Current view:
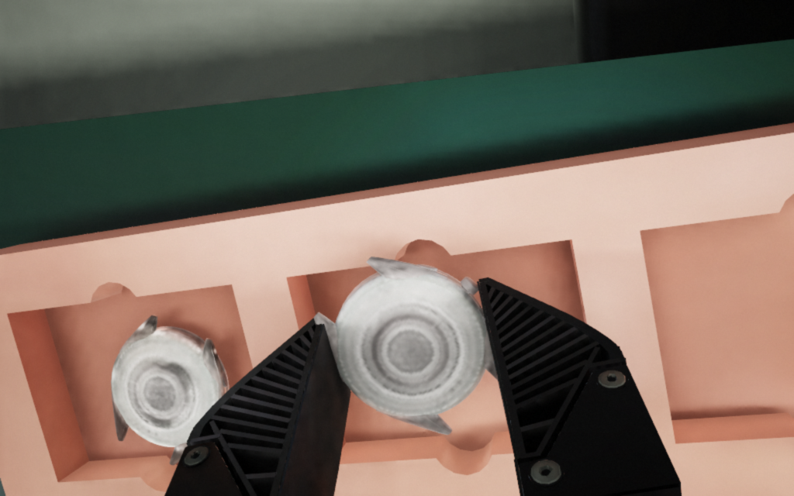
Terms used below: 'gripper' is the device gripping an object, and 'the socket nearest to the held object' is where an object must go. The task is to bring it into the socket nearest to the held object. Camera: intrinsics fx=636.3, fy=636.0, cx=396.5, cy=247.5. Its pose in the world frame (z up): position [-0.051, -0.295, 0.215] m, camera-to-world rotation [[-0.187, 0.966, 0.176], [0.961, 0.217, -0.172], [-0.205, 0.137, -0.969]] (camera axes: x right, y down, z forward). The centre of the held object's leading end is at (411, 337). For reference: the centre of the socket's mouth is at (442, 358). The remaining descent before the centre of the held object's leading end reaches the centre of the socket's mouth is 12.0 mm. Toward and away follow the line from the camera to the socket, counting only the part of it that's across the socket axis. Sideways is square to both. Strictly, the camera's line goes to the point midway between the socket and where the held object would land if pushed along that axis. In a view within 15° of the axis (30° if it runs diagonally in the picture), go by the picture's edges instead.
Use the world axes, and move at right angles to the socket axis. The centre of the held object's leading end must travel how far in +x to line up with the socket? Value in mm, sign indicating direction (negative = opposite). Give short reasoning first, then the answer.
Move right ≈ 10.6 mm, along [0.28, 0.96, 0.00]
Move away from the camera ≈ 5.4 mm, along [0.96, -0.28, 0.00]
x: 10.6 × 0.28 + 5.4 × 0.96 = 8.2 mm
Final answer: 8.2

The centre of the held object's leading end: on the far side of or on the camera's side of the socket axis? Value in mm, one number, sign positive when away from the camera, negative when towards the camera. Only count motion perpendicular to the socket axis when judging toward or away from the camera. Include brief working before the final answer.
Leading end at (411, 337), socket at (442, 358)
Gap along the axis ≈ 12.0 mm
Pushed straight in, it lands at (419, 325)
Its miss has a component of 17.5 px towards the camera
Scale that way ≈ 3.25 px/mm
Offset = 17.5 / 3.25 = 5.4 mm
Final answer: -5.4

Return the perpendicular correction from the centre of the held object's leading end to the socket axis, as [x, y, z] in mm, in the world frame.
[8.1, 8.7, 0.0]

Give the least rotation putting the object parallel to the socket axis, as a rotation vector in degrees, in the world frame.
[9, -4, 0]

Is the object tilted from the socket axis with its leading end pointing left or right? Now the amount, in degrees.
left, 10°

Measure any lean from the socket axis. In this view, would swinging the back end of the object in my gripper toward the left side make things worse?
No

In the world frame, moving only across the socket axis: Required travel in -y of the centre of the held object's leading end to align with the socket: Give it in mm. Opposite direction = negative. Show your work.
Move right ≈ 10.6 mm, along [0.28, 0.96, 0.00]
Move away from the camera ≈ 5.4 mm, along [0.96, -0.28, 0.00]
y: 10.6 × 0.96 + 5.4 × -0.28 = 8.7 mm
Final answer: -8.7

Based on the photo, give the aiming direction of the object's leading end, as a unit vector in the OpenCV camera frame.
[0.06, -0.23, 0.97]

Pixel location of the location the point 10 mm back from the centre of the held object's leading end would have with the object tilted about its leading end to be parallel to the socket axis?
(404, 347)

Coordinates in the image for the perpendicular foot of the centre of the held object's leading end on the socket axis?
(436, 372)
